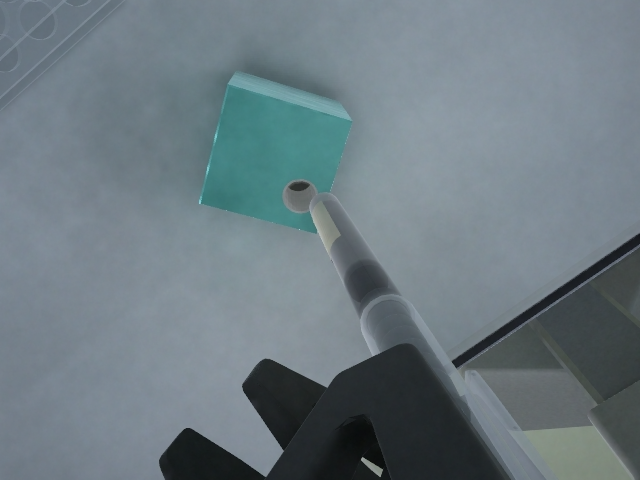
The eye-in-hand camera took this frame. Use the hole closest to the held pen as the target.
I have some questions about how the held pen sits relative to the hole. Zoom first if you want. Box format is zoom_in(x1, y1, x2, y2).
zoom_in(260, 120, 390, 250)
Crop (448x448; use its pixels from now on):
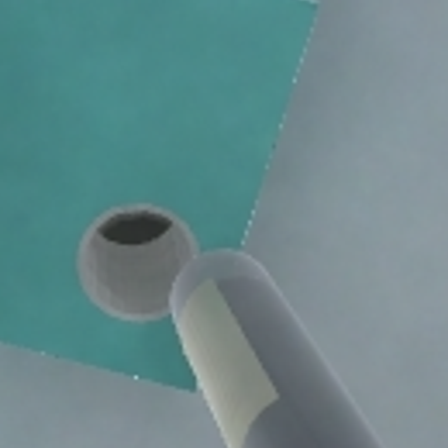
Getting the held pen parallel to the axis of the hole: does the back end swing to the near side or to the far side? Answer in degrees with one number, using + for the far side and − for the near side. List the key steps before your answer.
If it were straight, the held pen would be seen about 19° from end-on
It's seen about 18° from end-on
Its back end leans 19 - 18 = 1° to the near side, so its leading end points to the far side
So: 1
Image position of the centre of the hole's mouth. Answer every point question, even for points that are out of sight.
(140, 262)
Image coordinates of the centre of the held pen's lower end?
(217, 292)
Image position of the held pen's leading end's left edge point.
(170, 302)
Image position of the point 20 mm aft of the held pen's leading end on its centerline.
(254, 356)
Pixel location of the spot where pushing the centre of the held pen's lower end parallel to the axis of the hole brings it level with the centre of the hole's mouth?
(208, 254)
